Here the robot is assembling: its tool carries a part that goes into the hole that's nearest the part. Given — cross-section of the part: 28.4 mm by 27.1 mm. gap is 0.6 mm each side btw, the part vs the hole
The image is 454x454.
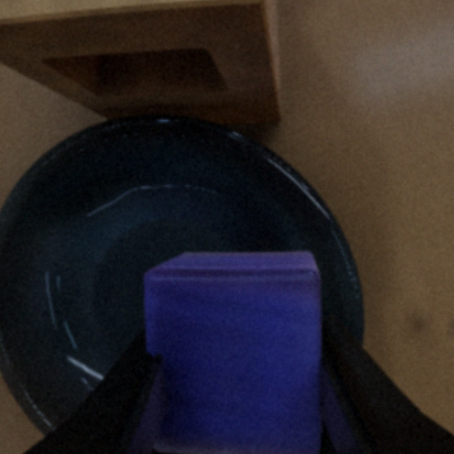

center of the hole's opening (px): (143, 76)
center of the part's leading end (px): (238, 260)
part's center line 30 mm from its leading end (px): (242, 417)
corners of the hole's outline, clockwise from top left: (37, 59), (206, 47), (229, 90), (99, 97)
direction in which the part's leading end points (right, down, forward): [-0.02, -0.98, 0.19]
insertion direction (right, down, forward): [-0.03, -0.98, 0.21]
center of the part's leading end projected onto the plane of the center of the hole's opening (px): (234, 75)

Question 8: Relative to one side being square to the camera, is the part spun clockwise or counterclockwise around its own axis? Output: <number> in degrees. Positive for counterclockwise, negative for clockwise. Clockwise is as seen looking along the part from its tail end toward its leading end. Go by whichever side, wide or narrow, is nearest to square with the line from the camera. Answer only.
6.0

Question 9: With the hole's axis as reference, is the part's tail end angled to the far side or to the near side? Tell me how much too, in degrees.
far side, 1.4 degrees

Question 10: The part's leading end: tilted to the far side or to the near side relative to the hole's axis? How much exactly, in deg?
near side, 1.4 degrees

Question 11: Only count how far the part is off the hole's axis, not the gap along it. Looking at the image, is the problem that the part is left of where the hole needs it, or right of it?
It's right of it.

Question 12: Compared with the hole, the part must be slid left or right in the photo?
Left
